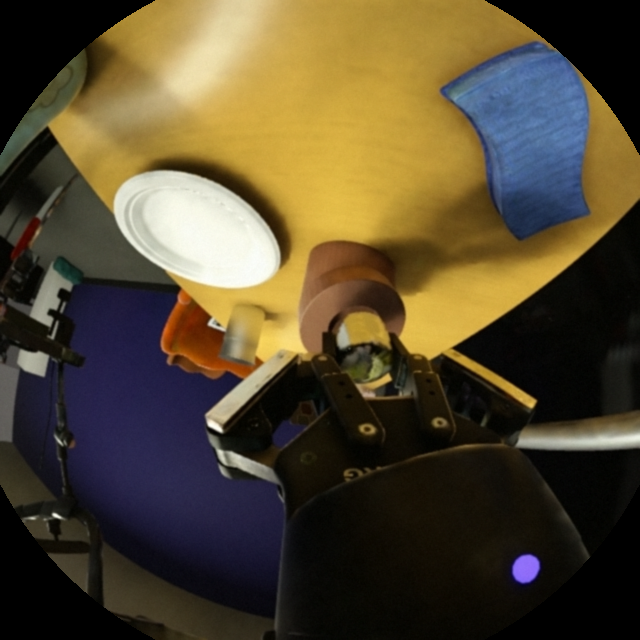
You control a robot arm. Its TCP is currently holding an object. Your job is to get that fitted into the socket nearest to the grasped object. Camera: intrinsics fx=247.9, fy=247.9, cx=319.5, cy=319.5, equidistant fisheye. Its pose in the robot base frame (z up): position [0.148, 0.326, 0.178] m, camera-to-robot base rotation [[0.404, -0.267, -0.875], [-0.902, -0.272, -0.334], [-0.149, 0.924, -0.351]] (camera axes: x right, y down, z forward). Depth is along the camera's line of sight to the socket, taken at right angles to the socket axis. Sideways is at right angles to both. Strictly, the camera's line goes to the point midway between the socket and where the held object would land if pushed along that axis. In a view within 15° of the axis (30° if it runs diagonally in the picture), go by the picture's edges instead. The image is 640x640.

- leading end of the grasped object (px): [359, 334]
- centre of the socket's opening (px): [354, 328]
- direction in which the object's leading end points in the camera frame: [0.03, -0.61, 0.80]
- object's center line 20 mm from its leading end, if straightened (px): [366, 354]
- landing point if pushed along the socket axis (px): [352, 316]

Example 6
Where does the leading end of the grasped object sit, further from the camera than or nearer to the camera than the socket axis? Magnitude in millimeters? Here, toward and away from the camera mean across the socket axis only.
12.0 mm nearer

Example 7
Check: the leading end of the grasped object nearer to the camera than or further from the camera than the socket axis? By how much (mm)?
12.0 mm nearer

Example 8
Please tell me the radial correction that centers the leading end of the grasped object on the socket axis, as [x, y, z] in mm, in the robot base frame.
[-8.0, -7.2, 5.7]

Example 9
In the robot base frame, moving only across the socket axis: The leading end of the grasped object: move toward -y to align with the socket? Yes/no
yes

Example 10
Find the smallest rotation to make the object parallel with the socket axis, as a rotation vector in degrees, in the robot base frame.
[6, 4, -4]

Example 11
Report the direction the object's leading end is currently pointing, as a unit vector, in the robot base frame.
[-0.52, -0.12, -0.84]

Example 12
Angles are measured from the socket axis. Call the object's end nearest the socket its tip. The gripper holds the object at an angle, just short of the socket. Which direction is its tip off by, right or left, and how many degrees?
Right, 8 degrees
